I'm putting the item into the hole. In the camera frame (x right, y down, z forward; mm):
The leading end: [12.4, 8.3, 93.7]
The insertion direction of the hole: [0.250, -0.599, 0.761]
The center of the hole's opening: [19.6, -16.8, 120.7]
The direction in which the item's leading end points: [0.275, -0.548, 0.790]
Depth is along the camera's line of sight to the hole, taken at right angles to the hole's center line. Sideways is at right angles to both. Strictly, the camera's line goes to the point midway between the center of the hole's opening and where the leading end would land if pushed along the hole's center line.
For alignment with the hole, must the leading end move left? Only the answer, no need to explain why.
Yes
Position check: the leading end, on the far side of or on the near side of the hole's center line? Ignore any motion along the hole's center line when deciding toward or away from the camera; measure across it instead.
Far side
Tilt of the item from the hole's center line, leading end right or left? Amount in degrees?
Right, 2°
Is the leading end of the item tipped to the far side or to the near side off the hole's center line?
Far side
